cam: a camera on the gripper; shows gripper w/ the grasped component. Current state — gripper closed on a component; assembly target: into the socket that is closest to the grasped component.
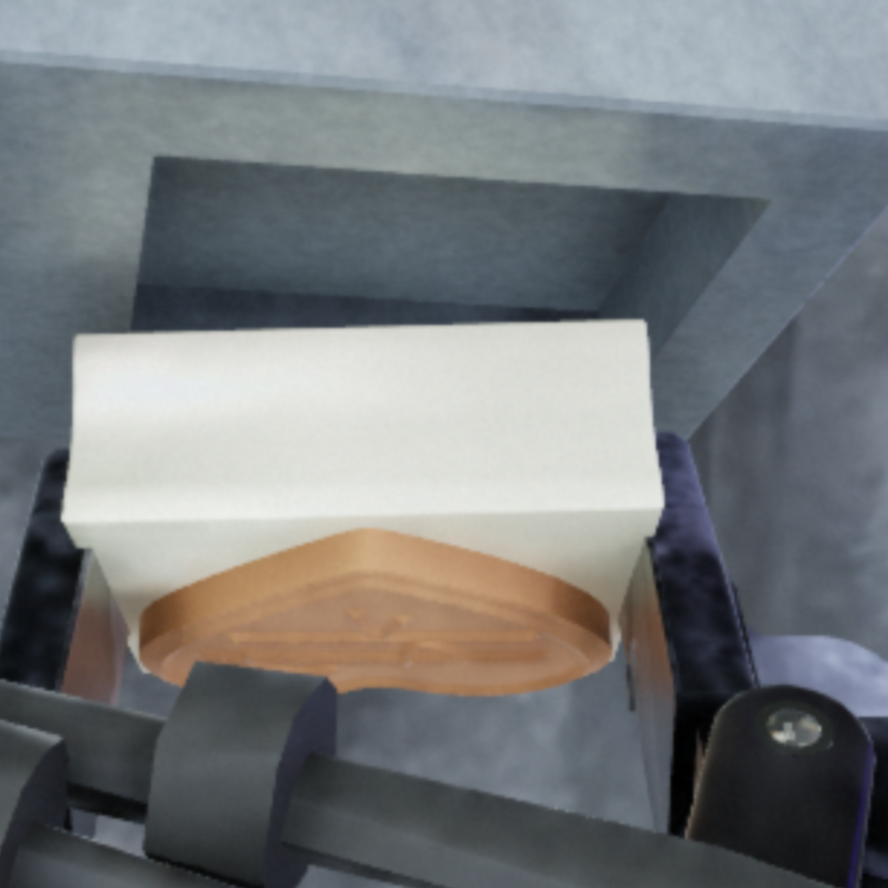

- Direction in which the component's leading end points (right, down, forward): [-0.01, -0.87, 0.48]
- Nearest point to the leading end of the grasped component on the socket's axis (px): (414, 362)

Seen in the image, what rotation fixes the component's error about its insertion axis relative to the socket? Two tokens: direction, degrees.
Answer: clockwise 11

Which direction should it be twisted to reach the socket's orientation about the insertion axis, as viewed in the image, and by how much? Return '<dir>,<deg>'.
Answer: clockwise,11

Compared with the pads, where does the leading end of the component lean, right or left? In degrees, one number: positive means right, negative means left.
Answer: 0

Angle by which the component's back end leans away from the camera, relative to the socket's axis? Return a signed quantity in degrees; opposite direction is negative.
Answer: 0
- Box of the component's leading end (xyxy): [73, 317, 646, 518]
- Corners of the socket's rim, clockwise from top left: (153, 155), (773, 199), (605, 424), (121, 398)
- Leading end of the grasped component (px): (367, 429)
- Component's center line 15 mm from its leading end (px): (369, 574)
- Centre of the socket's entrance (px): (412, 309)

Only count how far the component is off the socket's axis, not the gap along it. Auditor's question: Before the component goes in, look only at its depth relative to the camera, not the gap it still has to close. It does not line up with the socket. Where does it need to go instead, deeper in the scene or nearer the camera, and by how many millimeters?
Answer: Nearer the camera, 17.0 mm

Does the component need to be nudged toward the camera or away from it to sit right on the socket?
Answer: Toward it

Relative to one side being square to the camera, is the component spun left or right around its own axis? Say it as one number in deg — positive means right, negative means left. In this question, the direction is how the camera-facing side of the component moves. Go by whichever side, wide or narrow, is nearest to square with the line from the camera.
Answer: -1
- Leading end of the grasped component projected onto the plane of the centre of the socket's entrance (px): (366, 380)
